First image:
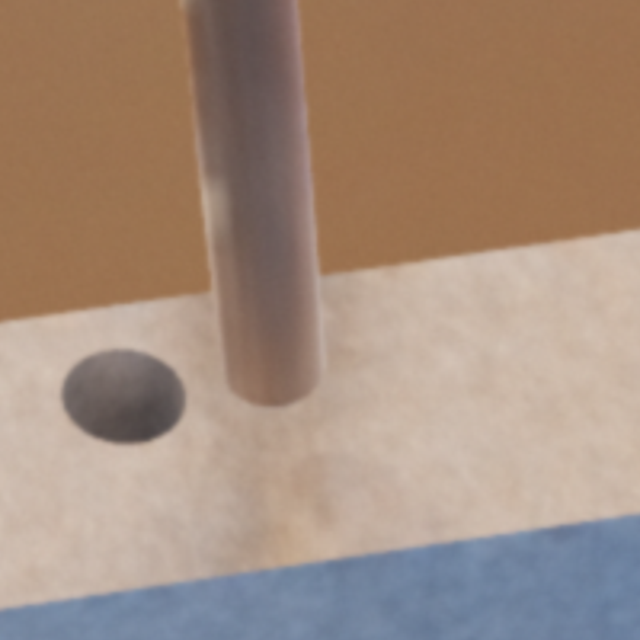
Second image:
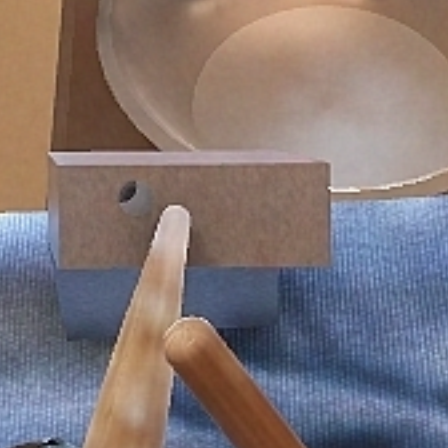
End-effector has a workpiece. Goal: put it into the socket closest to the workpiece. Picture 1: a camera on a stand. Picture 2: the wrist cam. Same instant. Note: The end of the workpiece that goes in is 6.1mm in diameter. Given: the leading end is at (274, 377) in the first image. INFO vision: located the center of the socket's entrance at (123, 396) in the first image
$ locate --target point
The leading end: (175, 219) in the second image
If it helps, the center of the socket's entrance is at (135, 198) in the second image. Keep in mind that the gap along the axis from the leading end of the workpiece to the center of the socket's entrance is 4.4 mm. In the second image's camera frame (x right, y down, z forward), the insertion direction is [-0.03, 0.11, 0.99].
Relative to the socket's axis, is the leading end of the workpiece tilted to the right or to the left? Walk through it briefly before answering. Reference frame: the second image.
Leading end at (175, 219)
50 mm back along its center line: (164, 266)
If it were straight, that would be at (211, 244)
The difference has a component of 46.0 px to the left
At about 6.12 px/mm, that's 46.0 / 6.12 = 7.5 mm
Its tail end leans asin(7.5 / 50) = 9° that way, so its leading end points to the right
Answer: Right

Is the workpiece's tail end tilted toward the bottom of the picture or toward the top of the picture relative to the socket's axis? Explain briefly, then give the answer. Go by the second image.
Leading end at (175, 219)
50 mm back along its center line: (164, 266)
If it were straight, that would be at (211, 244)
The difference has a component of 22.5 px toward the bottom of the picture
At about 6.25 px/mm, that's 22.5 / 6.25 = 3.6 mm
Its tail end leans asin(3.6 / 50) = 4° that way, so its leading end points toward the top of the picture
Answer: Down

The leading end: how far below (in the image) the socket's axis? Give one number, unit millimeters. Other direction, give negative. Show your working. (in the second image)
Leading end at (175, 219), socket at (135, 198)
Gap along the axis ≈ 4.4 mm
Pushed straight in, it lands at (173, 217)
Its miss has a component of 19.4 px toward the bottom of the picture
Scale that way ≈ 5.14 px/mm
Offset = 19.4 / 5.14 = 3.8 mm
Answer: 3.8
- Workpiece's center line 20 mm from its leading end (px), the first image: (254, 166)
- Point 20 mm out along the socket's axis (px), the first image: (148, 156)
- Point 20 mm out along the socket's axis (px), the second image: (145, 205)
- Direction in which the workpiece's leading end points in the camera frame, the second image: [0.12, 0.03, 0.99]
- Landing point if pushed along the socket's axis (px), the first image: (268, 429)
